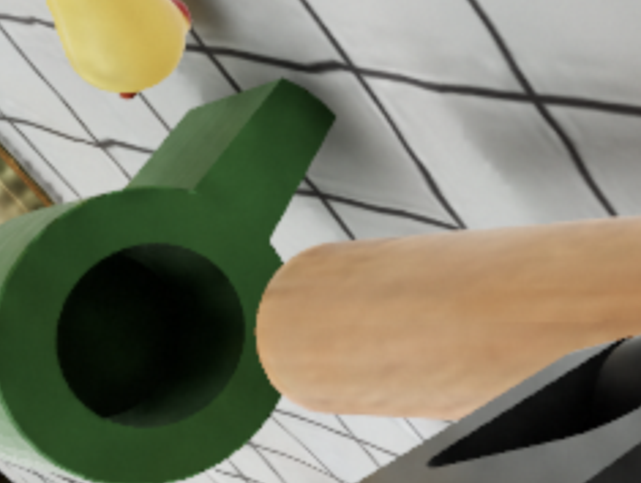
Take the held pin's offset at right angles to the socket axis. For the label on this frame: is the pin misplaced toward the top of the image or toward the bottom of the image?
Top
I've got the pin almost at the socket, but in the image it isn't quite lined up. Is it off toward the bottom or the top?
top
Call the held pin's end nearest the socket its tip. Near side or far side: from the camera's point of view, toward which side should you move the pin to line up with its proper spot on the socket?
Near side
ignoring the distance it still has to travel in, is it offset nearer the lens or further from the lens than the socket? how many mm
further from the lens, 17 mm
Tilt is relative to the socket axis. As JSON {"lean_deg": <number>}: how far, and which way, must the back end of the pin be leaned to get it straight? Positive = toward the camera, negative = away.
{"lean_deg": 7}
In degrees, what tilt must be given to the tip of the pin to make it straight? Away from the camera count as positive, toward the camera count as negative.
+7°
